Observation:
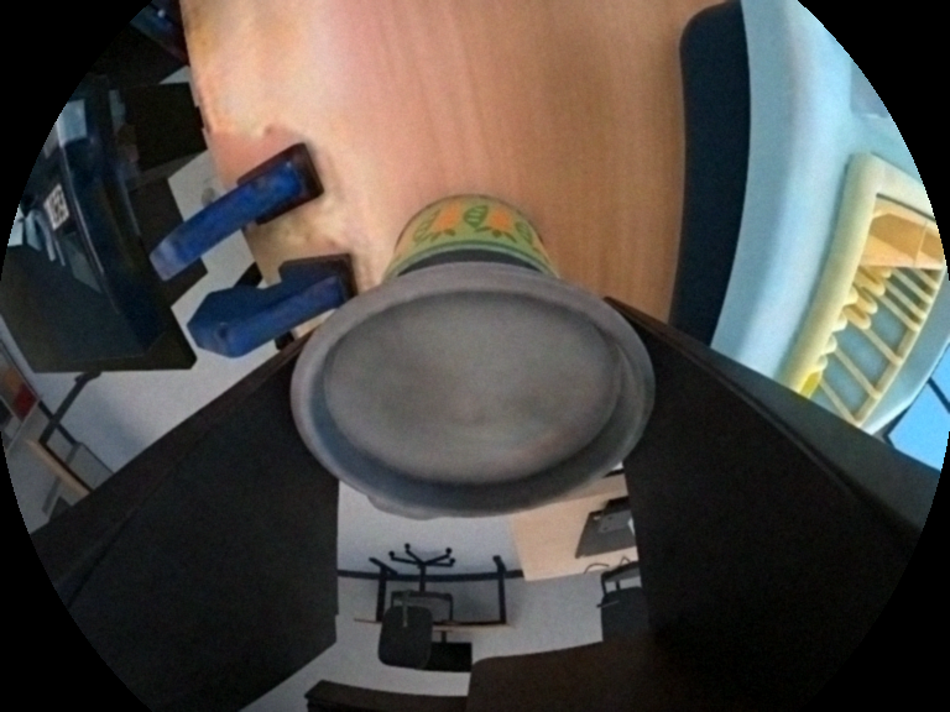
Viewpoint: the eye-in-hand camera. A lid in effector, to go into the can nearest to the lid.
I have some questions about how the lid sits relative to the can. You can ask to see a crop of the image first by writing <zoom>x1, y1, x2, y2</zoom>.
<zoom>280, 130, 760, 610</zoom>
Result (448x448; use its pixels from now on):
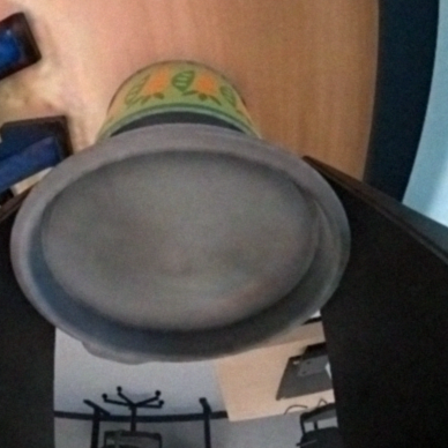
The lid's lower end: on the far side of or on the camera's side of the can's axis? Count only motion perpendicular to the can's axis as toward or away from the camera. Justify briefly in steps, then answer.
Leading end at (180, 257), can at (179, 203)
Gap along the axis ≈ 33.0 mm
Pushed straight in, it lands at (178, 171)
Its miss has a component of 32.0 px towards the camera
Scale that way ≈ 2.69 px/mm
Offset = 32.0 / 2.69 = 11.9 mm
=> camera's side
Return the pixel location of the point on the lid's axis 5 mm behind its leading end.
(181, 276)
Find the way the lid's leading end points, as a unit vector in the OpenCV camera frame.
[-0.03, -0.63, 0.78]
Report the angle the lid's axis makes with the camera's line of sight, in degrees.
48
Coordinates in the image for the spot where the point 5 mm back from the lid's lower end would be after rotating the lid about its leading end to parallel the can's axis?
(181, 276)
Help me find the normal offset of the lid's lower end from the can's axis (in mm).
11.9
